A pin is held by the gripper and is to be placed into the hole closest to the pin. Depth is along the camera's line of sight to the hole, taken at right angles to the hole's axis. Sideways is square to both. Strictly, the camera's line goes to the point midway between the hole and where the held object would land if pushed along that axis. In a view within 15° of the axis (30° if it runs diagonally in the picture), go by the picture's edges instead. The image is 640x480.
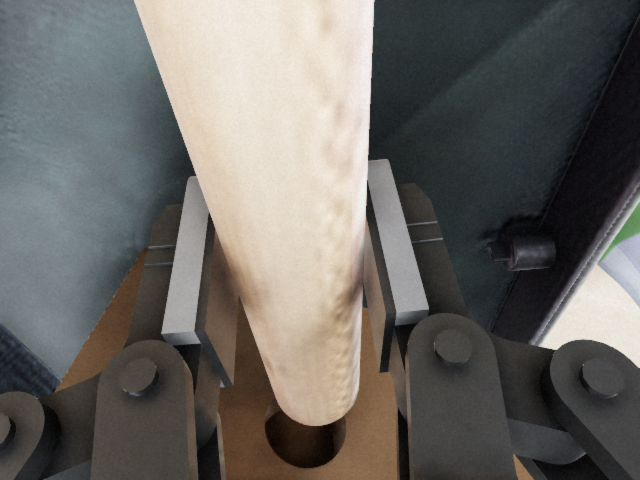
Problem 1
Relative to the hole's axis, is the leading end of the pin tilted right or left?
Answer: right
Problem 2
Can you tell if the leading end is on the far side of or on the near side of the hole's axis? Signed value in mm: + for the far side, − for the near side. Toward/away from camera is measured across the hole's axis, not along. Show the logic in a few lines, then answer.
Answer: Leading end at (316, 383), hole at (306, 424)
Gap along the axis ≈ 24.4 mm
Pushed straight in, it lands at (304, 412)
Its miss has a component of 9.9 px to the far side
Scale that way ≈ 2.73 px/mm
Offset = 9.9 / 2.73 = 3.6 mm
Answer: 3.6
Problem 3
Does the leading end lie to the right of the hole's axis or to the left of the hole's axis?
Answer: left
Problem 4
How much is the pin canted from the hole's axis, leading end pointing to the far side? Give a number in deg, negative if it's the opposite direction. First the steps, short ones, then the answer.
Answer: Leading end at (316, 383)
50 mm back along its center line: (304, 305)
If it were straight, that would be at (353, 296)
The difference has a component of 24.3 px to the near side
At about 3.35 px/mm, that's 24.3 / 3.35 = 7.3 mm
Its rear end leans asin(7.3 / 50) = 8° that way, so its leading end points to the far side
Answer: 8
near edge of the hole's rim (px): (288, 463)
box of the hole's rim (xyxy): [264, 384, 346, 468]
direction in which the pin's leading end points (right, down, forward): [0.05, 0.62, 0.78]
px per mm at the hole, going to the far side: 2.8
